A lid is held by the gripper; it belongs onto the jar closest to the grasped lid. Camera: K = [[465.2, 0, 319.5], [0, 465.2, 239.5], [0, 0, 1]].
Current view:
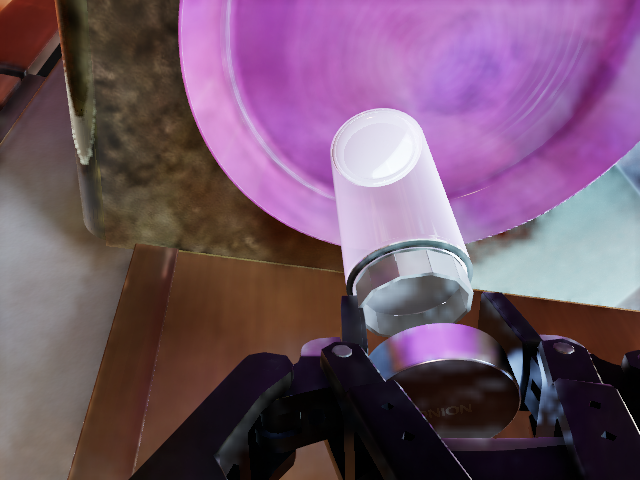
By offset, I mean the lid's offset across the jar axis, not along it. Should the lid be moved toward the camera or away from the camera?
toward the camera

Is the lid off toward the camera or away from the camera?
away from the camera

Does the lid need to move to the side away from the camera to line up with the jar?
No

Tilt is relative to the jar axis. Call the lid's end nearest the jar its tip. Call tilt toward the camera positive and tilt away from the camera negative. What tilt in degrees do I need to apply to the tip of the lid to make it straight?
+13°

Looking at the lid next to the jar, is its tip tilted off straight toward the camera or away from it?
Its tip is tilted off away from the camera.
